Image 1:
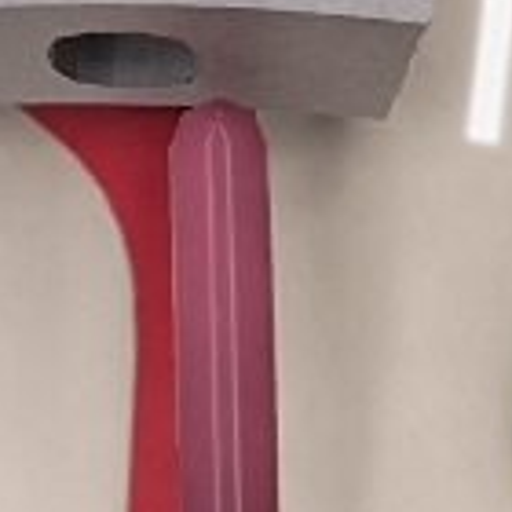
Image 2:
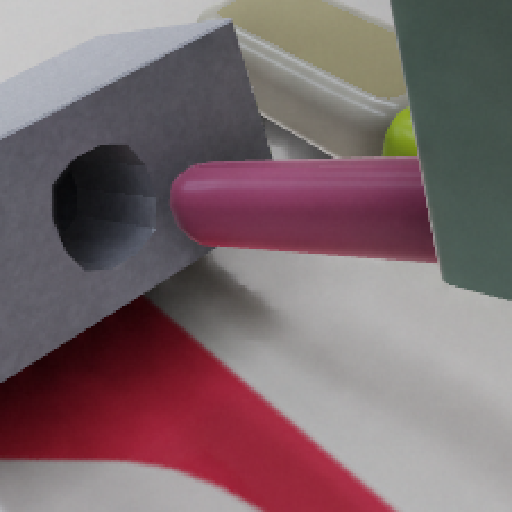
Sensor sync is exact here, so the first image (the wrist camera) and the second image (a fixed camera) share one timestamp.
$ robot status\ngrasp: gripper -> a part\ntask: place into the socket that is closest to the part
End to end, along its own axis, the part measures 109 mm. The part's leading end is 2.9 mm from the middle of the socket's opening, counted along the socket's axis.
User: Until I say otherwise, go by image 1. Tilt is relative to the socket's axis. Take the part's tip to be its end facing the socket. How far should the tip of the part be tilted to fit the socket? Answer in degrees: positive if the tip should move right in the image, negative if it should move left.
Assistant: +5°
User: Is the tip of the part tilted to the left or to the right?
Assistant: The tip is tilted to the left.
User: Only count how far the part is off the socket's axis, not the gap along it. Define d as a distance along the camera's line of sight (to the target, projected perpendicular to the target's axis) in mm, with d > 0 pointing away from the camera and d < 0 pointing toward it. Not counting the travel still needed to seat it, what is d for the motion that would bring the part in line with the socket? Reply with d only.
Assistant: -2.7
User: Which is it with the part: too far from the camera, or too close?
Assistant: Too far from the camera, 2.7 mm.
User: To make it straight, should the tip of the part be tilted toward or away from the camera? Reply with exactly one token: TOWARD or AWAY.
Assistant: TOWARD
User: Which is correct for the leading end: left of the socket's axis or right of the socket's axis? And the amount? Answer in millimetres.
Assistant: 9.7 mm right
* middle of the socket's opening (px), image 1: (124, 61)
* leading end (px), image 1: (217, 102)
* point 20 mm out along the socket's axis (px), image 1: (109, 247)
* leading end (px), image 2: (183, 202)
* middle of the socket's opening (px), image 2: (106, 207)
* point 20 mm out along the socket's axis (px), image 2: (207, 222)
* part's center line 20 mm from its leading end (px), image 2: (304, 205)
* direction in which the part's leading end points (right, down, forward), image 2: [-0.54, -0.07, 0.84]
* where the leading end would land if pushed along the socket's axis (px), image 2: (169, 200)
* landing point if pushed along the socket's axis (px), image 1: (219, 77)
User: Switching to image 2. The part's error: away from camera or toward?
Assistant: Away from the camera.
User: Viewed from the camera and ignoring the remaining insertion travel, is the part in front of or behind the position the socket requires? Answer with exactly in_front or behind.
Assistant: behind
